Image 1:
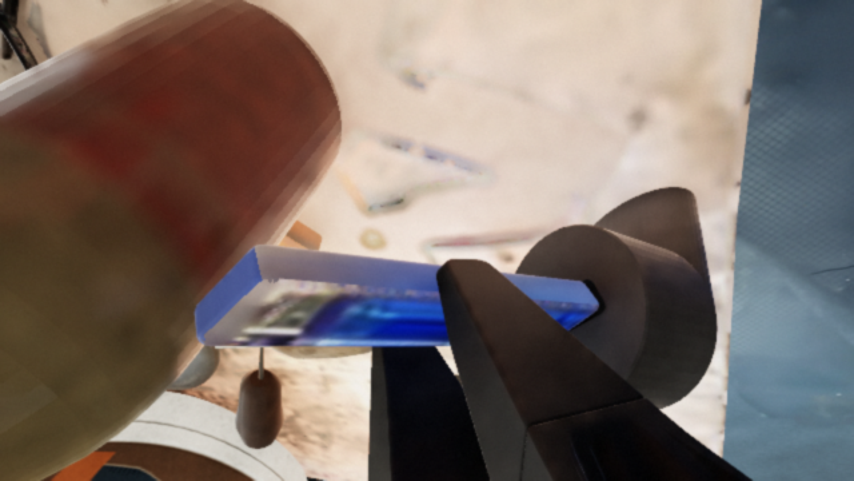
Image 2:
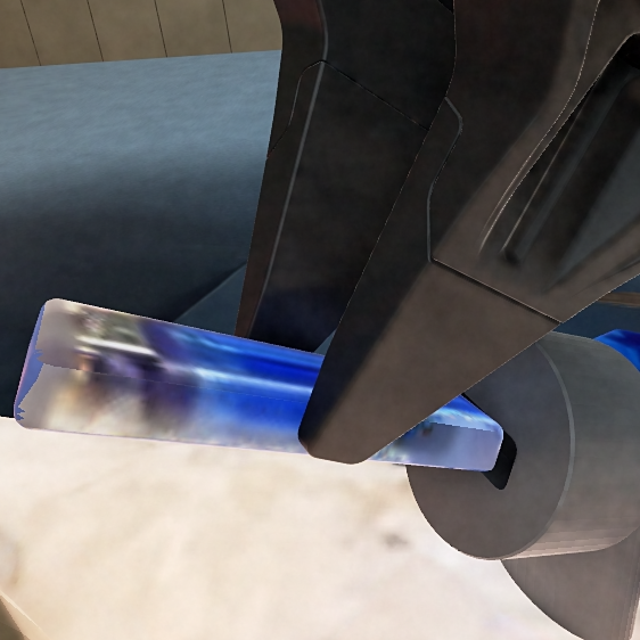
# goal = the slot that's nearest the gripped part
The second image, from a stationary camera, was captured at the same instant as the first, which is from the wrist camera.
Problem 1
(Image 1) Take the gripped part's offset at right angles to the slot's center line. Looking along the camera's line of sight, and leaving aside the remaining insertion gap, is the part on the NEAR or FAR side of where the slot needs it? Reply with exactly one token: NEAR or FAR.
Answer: NEAR

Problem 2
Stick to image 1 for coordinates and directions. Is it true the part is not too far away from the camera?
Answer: Yes

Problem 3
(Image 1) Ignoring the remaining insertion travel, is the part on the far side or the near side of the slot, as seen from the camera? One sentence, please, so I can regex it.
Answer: It is on the near side.

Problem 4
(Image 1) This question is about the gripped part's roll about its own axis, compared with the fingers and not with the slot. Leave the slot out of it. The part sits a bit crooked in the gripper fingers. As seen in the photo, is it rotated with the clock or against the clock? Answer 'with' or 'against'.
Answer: against

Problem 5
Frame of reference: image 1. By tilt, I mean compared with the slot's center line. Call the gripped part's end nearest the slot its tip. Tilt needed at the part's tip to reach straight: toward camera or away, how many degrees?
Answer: Toward, 1.6°

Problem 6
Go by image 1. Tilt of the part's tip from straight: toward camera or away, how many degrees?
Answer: Away, 1.6°

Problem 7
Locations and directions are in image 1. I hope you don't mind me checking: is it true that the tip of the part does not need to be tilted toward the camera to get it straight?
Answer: No

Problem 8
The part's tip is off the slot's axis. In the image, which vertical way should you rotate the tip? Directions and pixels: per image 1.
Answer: Down

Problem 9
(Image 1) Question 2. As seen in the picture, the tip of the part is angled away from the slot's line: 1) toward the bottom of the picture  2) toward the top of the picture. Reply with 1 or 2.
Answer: 2

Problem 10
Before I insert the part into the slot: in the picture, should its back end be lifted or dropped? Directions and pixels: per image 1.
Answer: Lifted

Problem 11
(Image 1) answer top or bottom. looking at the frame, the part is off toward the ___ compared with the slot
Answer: bottom

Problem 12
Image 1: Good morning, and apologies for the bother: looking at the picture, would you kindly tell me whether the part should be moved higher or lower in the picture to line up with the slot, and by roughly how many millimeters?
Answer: Higher, by 1 mm

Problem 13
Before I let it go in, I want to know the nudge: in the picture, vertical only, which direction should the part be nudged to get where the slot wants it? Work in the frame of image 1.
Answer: Up

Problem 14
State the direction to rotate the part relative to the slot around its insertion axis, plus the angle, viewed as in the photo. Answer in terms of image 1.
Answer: clockwise, 4.4°
